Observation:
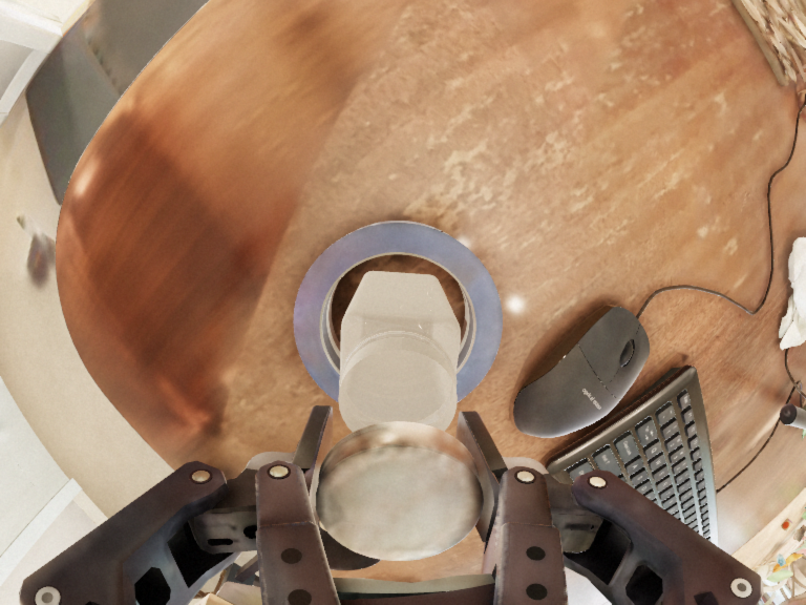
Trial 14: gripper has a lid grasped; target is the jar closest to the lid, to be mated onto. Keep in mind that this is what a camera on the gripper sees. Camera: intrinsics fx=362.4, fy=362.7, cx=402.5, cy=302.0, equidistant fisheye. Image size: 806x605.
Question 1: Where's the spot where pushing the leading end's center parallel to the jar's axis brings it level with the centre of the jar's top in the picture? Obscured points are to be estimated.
[398, 447]
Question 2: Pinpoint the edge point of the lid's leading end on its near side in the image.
[399, 420]
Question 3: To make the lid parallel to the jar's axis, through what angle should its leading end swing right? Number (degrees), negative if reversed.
0
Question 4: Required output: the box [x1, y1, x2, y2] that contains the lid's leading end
[319, 420, 478, 538]
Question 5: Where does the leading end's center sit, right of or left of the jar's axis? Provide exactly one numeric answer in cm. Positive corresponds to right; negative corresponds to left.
0.0
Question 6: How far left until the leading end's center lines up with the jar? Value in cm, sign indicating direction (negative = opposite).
0.0
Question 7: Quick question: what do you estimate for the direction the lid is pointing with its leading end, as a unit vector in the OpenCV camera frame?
[-0.02, -0.20, 0.98]
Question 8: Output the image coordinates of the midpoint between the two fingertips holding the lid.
[394, 431]
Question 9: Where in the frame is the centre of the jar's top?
[397, 404]
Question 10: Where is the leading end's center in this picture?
[398, 487]
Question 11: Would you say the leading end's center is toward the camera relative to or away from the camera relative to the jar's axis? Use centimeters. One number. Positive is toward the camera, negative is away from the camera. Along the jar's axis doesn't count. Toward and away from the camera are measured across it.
-1.7
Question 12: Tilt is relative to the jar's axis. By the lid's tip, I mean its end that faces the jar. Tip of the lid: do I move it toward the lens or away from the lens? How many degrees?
Toward the lens, 4°
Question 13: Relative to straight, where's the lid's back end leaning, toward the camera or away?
It's leaning toward the camera.
